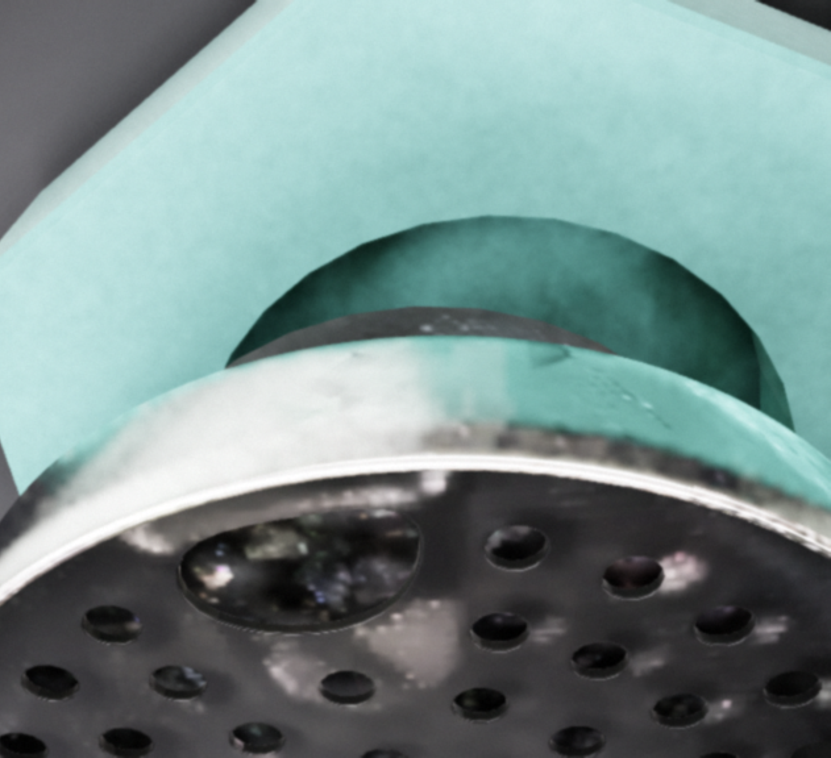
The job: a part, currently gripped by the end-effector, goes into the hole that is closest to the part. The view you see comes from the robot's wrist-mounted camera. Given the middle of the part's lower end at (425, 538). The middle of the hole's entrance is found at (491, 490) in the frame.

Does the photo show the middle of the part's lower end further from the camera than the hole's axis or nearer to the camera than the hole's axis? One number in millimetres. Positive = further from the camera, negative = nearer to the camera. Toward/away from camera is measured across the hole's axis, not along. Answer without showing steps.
0.3
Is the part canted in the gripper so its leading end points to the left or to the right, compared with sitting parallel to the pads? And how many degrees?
Right, 1 deg
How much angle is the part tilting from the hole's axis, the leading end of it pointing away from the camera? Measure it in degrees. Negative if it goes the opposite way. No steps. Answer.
-9
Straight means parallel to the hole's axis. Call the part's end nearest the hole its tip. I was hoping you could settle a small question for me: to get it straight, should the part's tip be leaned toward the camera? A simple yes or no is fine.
No
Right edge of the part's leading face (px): (720, 526)
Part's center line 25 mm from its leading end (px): (430, 733)
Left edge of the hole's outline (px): (202, 502)
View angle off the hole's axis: 34 deg
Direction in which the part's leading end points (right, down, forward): [0.05, -0.61, 0.79]
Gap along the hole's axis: 8.4 mm
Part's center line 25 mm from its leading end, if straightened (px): (426, 702)
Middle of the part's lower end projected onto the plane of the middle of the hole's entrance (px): (425, 495)
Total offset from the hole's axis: 7.5 mm
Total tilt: 9 deg
